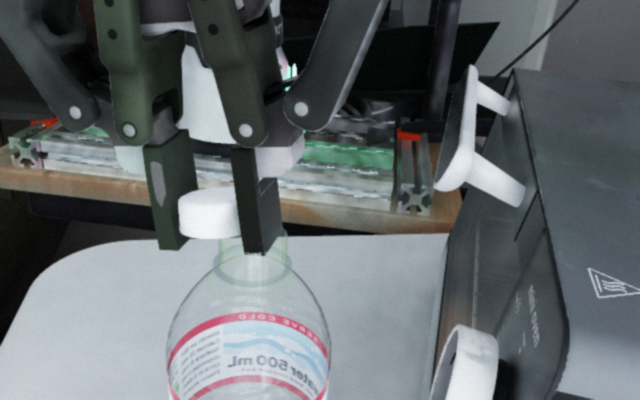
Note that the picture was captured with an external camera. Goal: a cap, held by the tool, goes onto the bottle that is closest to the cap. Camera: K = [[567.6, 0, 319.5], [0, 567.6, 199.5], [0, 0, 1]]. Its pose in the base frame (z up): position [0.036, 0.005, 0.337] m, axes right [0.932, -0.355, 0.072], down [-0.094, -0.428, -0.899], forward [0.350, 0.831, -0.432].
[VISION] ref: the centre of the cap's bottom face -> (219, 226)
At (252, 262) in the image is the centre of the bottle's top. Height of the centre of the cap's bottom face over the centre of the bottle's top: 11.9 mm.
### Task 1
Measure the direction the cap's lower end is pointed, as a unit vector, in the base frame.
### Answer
[0.02, -0.21, -0.98]
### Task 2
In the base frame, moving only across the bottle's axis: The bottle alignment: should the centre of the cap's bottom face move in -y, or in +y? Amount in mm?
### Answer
-y, 7 mm
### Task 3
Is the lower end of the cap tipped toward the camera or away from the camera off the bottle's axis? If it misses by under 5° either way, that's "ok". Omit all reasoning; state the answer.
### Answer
Toward
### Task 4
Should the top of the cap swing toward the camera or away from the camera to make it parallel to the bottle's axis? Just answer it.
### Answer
Toward
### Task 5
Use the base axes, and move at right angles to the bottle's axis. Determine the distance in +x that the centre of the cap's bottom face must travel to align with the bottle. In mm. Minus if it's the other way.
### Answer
10
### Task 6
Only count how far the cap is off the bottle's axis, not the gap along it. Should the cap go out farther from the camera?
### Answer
No
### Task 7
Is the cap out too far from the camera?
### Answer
Yes
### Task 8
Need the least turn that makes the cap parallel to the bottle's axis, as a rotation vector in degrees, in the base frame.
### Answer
[12, 1, 0]
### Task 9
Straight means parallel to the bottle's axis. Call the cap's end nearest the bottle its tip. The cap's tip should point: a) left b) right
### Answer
a
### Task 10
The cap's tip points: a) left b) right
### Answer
b
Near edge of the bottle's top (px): (253, 284)
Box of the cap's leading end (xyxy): [179, 215, 258, 238]
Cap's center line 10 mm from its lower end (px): (217, 198)
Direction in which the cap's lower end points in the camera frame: [0.02, 0.97, 0.25]
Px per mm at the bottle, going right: 2.8
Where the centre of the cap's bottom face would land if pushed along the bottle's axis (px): (219, 255)
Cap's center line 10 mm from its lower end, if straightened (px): (219, 200)
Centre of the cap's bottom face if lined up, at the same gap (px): (253, 233)
